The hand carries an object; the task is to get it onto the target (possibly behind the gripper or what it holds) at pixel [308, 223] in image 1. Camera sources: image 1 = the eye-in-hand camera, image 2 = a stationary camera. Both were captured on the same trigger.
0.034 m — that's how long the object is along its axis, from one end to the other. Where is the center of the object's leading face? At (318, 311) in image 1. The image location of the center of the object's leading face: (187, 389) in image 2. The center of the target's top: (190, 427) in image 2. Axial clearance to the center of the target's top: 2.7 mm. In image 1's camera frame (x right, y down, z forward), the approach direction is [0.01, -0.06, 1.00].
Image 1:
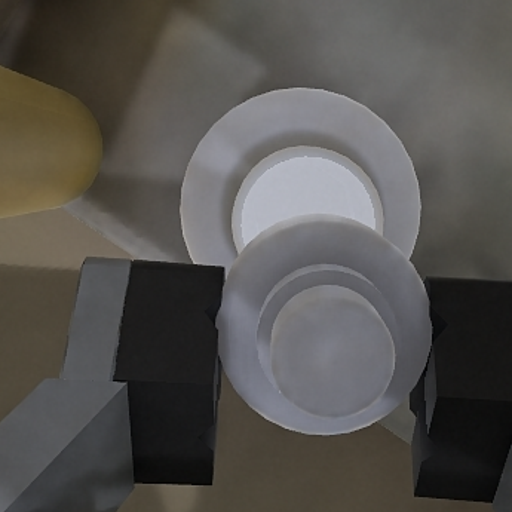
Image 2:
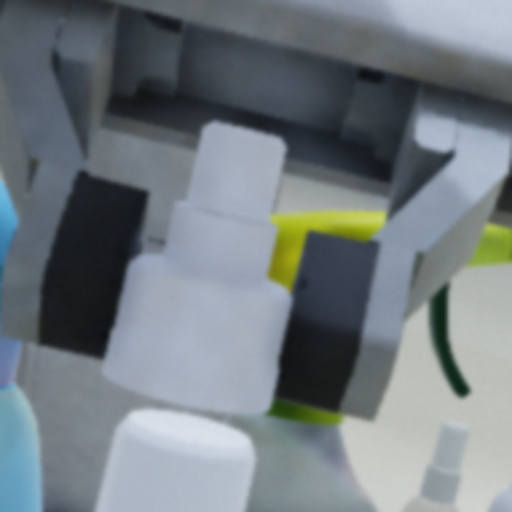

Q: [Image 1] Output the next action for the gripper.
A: Shift the object 1.1 mm left and 9.6 mm up in the image. Then push it straight on.
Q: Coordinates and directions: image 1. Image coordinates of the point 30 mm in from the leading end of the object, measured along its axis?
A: (331, 352)
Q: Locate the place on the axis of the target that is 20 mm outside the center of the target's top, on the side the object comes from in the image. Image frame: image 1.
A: (313, 233)
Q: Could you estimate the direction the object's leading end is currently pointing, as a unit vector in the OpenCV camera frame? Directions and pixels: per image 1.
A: [0.01, -0.07, 1.00]
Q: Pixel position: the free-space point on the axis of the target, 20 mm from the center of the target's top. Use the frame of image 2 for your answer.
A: (227, 270)
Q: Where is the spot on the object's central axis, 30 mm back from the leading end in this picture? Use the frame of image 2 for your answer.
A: (239, 160)
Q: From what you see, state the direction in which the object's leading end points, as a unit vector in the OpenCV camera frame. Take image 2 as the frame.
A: [-0.24, 0.96, 0.14]
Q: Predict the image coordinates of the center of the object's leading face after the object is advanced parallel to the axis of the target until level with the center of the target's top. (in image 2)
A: (182, 409)
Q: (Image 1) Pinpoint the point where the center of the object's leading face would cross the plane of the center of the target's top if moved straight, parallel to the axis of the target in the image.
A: (317, 308)
